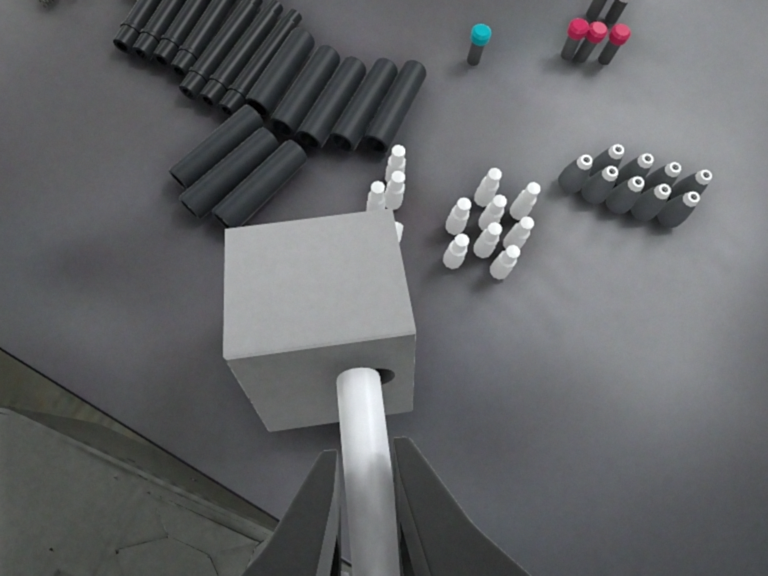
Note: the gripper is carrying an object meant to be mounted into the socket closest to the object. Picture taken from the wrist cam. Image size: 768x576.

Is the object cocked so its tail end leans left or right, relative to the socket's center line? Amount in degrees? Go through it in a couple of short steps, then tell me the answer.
Leading end at [357, 376]
30 mm back along its center line: [373, 521]
If it were straight, that would be at [375, 520]
The difference has a component of 2.9 px left
At about 5.26 px/mm, that's 2.9 / 5.26 = 0.6 mm
Its tail end leans asin(0.6 / 30) = 1° that way, so its leading end points right
So: Left, 1 degree

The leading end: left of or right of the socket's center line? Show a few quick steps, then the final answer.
Leading end at [357, 376], socket at [373, 377]
Gap along the axis ≈ 2.9 mm
Pushed straight in, it lands at [356, 364]
Its miss has a component of 15.5 px left
Scale that way ≈ 4.38 px/mm
Offset = 15.5 / 4.38 = 3.5 mm
So: Left

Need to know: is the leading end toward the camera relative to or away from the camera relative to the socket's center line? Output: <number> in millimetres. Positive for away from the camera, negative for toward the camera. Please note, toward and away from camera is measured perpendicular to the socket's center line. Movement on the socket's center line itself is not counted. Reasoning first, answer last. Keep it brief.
Leading end at [357, 376], socket at [373, 377]
Gap along the axis ≈ 2.9 mm
Pushed straight in, it lands at [356, 364]
Its miss has a component of 15.3 px toward the camera
Scale that way ≈ 1.83 px/mm
Offset = 15.3 / 1.83 = 8.4 mm
So: -8.4

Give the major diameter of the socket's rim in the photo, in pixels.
43 px

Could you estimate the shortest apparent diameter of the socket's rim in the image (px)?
17 px

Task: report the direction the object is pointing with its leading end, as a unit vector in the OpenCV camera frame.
[-0.12, -0.83, 0.54]
